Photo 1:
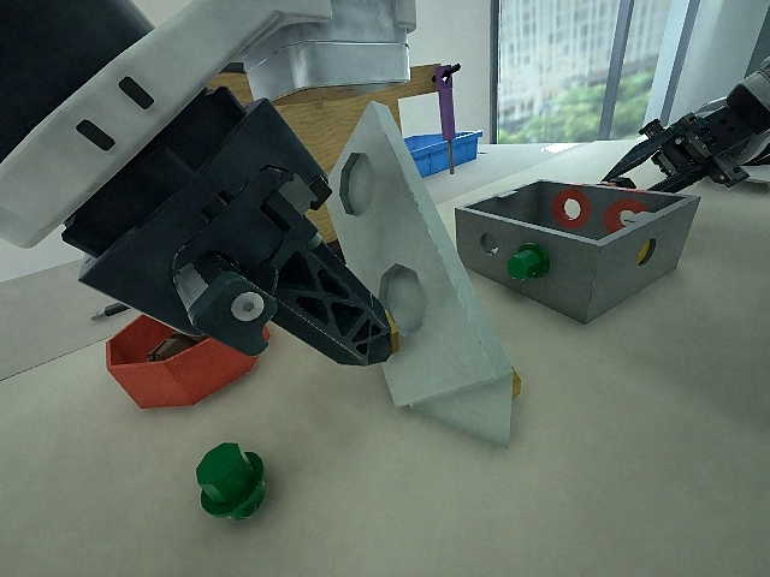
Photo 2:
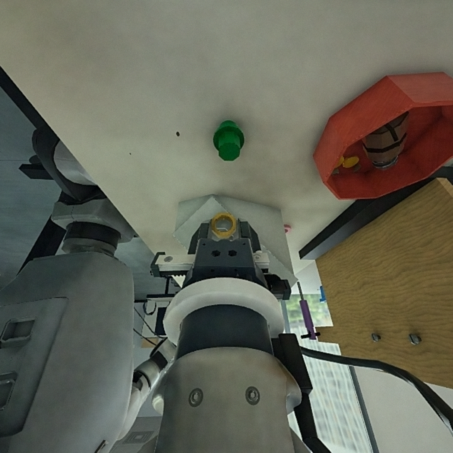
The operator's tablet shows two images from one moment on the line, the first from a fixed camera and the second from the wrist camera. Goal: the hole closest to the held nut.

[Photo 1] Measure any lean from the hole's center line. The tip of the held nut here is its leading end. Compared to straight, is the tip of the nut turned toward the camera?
Yes
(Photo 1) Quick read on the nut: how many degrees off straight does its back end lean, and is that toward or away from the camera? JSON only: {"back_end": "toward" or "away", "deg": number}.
{"back_end": "away", "deg": 5}
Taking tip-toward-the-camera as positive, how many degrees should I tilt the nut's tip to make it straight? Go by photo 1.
-5 degrees
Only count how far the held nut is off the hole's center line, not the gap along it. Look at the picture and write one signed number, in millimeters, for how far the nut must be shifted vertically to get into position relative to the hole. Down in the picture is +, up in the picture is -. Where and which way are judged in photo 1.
-12.3 mm
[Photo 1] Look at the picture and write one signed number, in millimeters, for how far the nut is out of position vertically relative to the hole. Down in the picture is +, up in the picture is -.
+12.3 mm
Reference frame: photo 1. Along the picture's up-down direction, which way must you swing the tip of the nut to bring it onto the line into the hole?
Downward
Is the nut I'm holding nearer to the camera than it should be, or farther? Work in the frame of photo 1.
It's farther than it should be.
